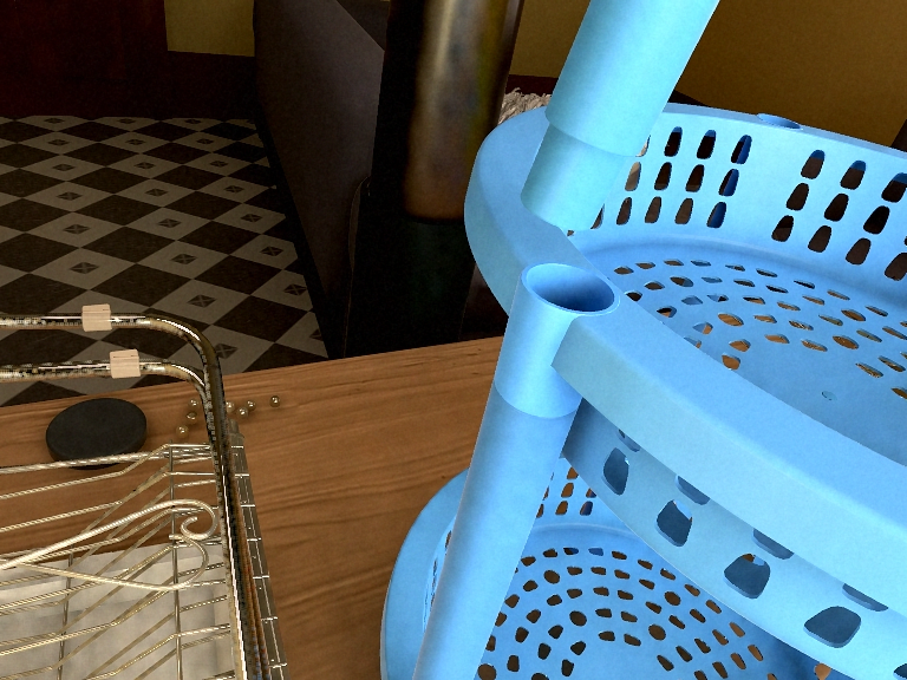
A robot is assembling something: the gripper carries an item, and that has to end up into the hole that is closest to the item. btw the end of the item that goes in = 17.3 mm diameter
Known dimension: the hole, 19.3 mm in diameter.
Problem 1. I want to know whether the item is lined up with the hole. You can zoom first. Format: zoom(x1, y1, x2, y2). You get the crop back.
zoom(280, 0, 670, 390)
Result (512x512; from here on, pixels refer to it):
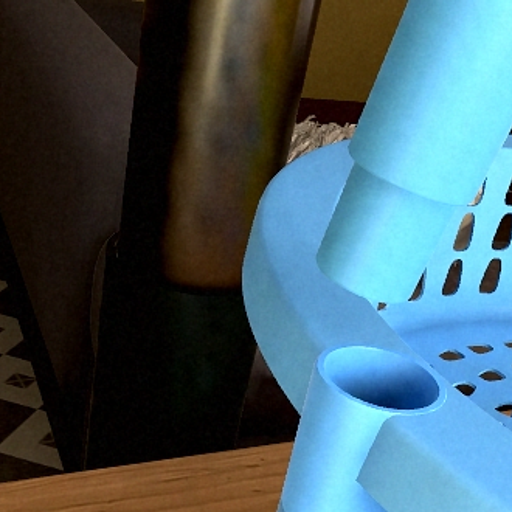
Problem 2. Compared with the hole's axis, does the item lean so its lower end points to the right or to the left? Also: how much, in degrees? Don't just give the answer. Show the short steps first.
Lower end at [362, 278]
30 mm back along its center line: [445, 99]
If it were straight, that would be at [415, 91]
The difference has a component of 30.0 px to the right
At about 6.82 px/mm, that's 30.0 / 6.82 = 4.4 mm
Its tail end leans asin(4.4 / 30) = 8° that way, so its lower end points to the left
So: 8° left
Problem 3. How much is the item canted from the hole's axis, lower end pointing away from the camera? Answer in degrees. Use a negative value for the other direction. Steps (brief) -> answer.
If it were straight, the item would be seen about 68° from end-on
It's seen about 71° from end-on
Its tail end leans 71 - 68 = 3° further from the camera, so its lower end points nearer to the camera
So: -3
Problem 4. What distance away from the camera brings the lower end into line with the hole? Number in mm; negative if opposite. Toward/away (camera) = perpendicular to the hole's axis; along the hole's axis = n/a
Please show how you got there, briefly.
Lower end at [362, 278], hole at [381, 376]
Gap along the axis ≈ 13.1 mm
Pushed straight in, it lands at [342, 346]
Its miss has a component of 18.0 px further from the camera
Scale that way ≈ 2.66 px/mm
Offset = 18.0 / 2.66 = 6.8 mm
So: -6.8
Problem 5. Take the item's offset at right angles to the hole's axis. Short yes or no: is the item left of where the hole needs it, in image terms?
Yes
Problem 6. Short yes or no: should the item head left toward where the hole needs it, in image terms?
No
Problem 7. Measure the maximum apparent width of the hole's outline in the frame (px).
117
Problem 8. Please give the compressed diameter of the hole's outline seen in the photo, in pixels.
54
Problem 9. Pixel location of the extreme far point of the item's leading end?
[367, 262]
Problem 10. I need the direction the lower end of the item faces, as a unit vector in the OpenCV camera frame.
[-0.33, 0.78, 0.54]
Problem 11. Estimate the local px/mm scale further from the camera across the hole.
2.8
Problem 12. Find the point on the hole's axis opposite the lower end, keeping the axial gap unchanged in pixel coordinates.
[404, 306]
